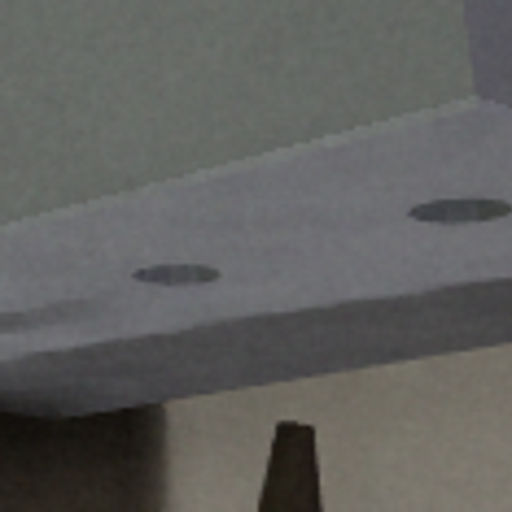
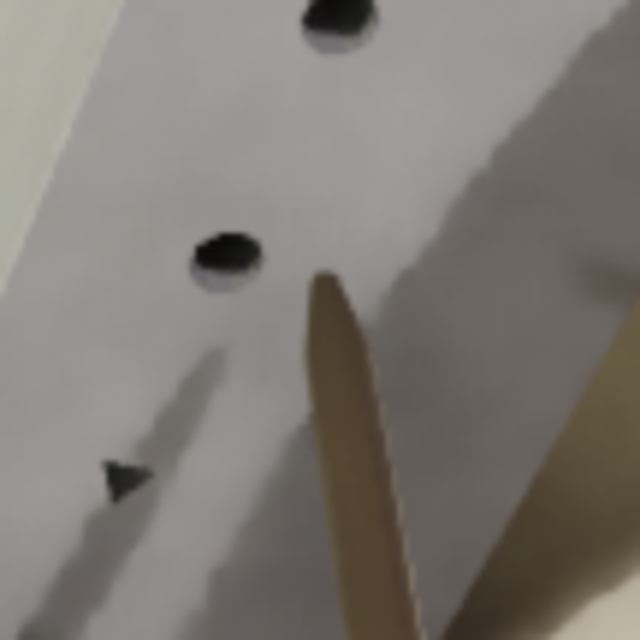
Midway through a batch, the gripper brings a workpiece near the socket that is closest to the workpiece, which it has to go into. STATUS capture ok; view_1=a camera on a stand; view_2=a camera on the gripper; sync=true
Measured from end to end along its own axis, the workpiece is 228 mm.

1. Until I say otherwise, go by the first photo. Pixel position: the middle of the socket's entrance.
[177, 275]
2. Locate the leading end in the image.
[295, 424]
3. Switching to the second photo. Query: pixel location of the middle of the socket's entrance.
[226, 263]
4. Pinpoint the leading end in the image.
[324, 282]
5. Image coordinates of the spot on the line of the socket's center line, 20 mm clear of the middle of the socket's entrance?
[278, 406]
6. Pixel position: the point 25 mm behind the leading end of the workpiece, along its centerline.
[363, 510]
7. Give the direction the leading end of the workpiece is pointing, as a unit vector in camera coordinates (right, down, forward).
[-0.16, -0.70, 0.69]
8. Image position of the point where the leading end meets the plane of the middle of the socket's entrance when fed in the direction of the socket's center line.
[294, 209]
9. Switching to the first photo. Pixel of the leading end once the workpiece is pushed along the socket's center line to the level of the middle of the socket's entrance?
[281, 267]
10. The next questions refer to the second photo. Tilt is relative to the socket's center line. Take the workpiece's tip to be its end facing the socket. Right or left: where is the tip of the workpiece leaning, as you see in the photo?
right
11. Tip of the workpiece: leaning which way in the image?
Right
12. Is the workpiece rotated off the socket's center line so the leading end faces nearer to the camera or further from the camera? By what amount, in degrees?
Nearer, 4°
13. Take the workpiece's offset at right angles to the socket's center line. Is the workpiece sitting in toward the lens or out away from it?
in
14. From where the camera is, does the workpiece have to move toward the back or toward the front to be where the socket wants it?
back
